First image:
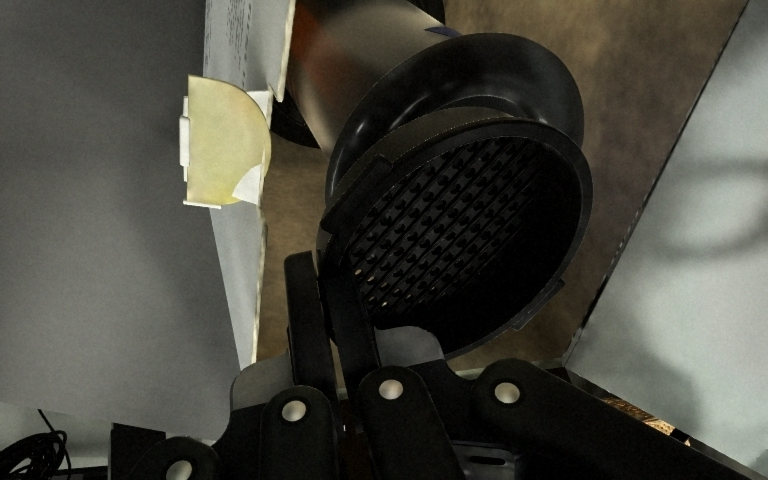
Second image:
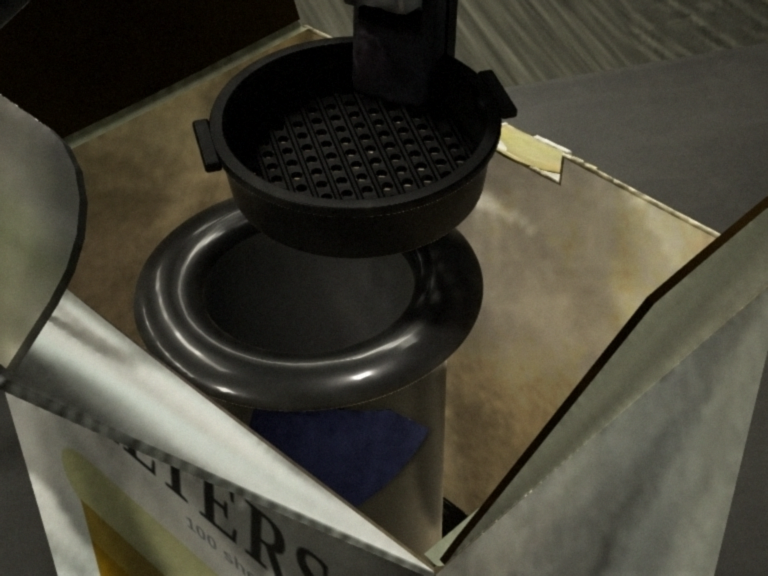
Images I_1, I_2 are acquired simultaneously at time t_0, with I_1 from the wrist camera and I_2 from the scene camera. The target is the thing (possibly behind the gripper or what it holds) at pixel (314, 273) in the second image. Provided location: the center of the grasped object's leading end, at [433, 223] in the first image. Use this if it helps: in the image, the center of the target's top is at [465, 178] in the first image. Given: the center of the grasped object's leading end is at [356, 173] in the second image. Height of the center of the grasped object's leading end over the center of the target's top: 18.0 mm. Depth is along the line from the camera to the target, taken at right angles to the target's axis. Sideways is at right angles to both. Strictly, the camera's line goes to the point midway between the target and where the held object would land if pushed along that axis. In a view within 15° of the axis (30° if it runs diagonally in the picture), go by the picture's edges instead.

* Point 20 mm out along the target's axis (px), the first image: [500, 215]
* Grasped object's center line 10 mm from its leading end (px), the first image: [450, 245]
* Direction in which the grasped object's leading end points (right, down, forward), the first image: [-0.35, -0.57, 0.74]
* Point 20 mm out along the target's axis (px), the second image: [309, 205]
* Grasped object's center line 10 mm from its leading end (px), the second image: [354, 138]
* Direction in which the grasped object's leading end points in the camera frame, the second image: [0.03, 0.76, 0.65]
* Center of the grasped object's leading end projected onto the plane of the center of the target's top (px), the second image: [358, 233]
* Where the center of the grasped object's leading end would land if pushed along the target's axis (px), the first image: [407, 187]
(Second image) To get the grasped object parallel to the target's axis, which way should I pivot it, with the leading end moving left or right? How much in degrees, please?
1° left
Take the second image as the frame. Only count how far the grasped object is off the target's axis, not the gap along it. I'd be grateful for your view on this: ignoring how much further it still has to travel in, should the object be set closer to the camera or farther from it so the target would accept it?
closer
